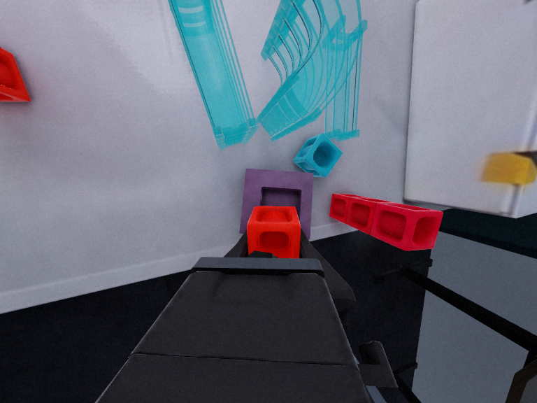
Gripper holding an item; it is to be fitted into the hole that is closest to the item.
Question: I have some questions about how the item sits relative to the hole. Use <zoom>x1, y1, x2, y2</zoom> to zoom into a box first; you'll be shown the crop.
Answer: <zoom>190, 140, 320, 270</zoom>
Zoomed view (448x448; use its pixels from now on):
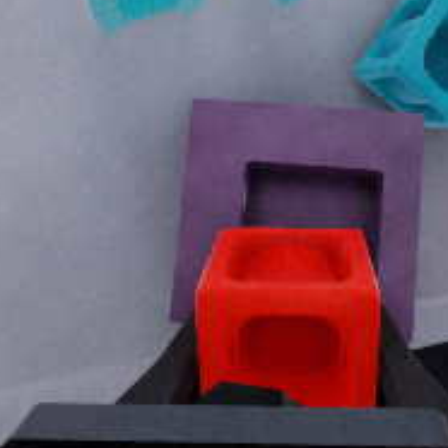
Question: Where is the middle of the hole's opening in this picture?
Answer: (308,234)
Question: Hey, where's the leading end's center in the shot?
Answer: (291,290)
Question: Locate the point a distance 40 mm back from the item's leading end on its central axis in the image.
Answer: (287,364)
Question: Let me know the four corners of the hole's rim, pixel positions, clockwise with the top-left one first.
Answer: (245,160), (384,170), (375,312), (232,299)
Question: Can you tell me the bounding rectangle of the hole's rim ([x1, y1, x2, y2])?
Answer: [232, 160, 384, 312]
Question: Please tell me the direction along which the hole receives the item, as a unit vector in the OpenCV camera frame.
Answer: [0.05, 0.11, 0.99]
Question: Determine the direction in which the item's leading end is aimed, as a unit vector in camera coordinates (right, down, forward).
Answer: [0.06, -0.33, 0.94]
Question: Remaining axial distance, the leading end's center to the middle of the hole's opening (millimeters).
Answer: Hard to tell when looking along the axis: probably 6 to 26 mm. A side view would settle it.
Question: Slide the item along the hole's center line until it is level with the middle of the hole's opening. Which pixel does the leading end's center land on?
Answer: (291,289)
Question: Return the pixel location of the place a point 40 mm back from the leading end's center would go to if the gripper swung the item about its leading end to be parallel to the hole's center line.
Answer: (288,295)
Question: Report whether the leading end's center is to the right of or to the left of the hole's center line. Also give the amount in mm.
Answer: Left, 6 mm
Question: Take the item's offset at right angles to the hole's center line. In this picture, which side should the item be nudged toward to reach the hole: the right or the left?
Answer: It should be nudged toward the right.
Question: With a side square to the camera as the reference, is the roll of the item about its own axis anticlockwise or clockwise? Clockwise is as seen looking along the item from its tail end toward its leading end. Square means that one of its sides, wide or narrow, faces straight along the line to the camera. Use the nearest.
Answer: Anticlockwise
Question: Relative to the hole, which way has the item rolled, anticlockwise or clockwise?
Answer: Anticlockwise
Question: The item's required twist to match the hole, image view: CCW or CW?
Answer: CW
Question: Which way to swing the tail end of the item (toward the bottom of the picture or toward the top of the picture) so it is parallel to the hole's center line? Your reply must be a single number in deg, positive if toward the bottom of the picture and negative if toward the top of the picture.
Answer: -26
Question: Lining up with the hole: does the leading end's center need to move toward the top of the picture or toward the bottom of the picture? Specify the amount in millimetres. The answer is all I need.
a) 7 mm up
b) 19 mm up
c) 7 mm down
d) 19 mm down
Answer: b
